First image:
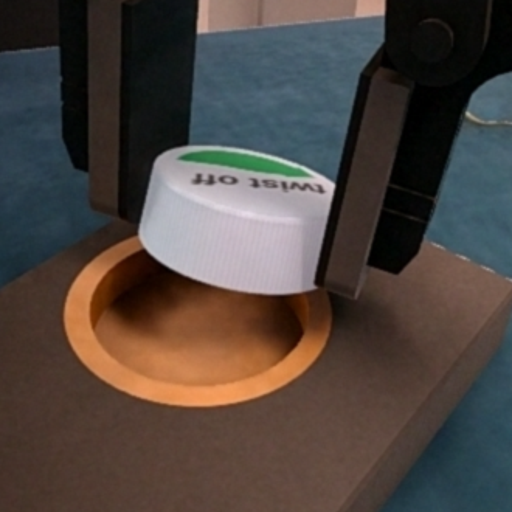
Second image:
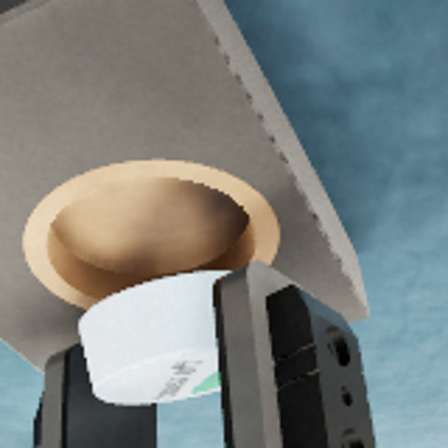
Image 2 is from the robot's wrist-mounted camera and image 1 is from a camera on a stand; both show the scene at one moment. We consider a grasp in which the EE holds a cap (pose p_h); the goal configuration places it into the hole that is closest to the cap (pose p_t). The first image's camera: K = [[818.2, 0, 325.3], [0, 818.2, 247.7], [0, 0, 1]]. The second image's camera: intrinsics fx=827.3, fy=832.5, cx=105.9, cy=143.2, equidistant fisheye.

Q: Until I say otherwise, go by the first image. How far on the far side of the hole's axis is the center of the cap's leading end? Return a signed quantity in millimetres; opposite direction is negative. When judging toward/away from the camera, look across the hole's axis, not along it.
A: 7

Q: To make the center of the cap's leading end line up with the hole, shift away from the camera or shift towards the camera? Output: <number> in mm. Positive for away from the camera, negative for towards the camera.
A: -7

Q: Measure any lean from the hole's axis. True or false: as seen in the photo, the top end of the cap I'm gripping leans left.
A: False

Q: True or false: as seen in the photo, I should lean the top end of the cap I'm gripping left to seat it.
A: True

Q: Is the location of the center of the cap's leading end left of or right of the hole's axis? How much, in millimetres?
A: Right, 6 mm

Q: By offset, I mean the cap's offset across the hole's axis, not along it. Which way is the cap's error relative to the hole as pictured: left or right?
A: Right

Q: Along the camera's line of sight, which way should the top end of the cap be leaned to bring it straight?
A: Toward the camera

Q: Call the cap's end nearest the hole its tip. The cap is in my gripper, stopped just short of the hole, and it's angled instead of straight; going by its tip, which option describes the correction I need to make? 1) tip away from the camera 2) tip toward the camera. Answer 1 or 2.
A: 1

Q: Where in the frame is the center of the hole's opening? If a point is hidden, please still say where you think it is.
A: (201, 304)

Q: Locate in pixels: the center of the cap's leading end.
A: (238, 247)

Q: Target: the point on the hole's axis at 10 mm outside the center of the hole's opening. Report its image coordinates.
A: (202, 257)

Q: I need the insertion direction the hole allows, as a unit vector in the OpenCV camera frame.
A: [-0.11, 0.78, 0.61]

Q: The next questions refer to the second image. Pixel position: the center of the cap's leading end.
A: (174, 309)

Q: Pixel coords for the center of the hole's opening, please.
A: (151, 249)

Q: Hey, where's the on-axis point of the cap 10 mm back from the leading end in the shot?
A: (186, 365)

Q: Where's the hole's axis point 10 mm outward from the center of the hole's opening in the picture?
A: (153, 298)

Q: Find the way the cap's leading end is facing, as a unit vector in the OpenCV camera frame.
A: [-0.17, -0.85, 0.50]

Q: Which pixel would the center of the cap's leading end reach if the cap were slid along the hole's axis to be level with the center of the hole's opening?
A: (172, 276)

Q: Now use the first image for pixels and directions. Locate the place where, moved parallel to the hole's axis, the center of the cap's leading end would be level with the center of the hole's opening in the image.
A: (236, 279)

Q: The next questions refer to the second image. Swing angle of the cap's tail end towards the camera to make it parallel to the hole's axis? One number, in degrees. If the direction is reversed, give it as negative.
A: 15

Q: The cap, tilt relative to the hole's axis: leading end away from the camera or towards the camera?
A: Towards

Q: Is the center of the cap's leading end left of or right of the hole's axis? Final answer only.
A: Right

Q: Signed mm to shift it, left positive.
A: 3 mm
